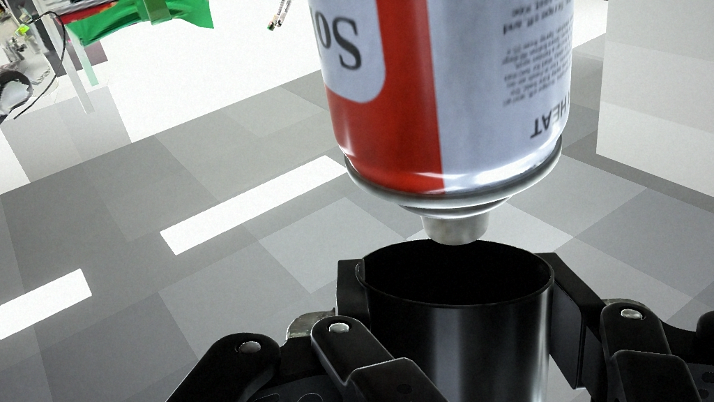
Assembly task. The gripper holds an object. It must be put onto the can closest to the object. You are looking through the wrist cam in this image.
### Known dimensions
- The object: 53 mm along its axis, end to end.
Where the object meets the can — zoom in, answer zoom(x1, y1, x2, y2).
zoom(350, 102, 650, 402)
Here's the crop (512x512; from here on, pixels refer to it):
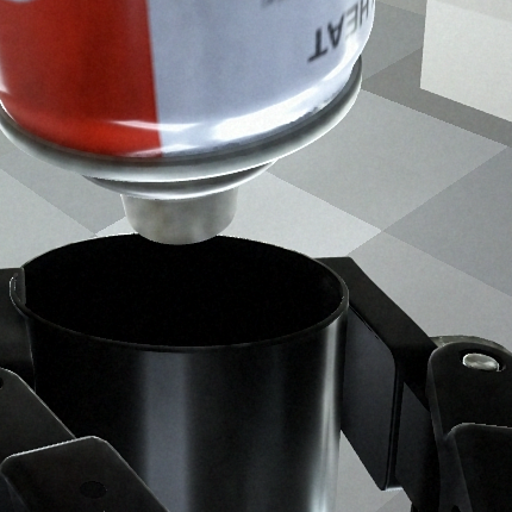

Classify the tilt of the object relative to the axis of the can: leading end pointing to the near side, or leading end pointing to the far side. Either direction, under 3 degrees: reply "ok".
far side

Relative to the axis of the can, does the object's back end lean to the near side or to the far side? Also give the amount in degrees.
near side, 21 degrees

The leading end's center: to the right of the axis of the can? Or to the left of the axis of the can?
left

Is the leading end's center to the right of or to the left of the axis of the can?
left

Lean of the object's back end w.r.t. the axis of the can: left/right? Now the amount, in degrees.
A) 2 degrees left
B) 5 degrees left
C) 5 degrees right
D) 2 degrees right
B

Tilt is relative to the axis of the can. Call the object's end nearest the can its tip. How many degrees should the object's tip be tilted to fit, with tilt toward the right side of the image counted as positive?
-5°

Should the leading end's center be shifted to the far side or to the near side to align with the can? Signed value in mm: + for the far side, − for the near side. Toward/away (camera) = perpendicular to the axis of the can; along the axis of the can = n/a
0

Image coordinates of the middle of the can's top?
(181, 213)

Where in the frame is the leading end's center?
(174, 280)

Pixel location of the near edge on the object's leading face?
(185, 349)

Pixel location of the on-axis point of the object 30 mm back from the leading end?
(173, 450)

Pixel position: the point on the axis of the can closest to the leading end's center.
(186, 278)

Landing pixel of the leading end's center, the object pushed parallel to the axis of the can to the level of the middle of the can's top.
(168, 215)

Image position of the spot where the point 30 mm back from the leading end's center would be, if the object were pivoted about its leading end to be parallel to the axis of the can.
(185, 410)

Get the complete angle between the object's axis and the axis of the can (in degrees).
21 degrees
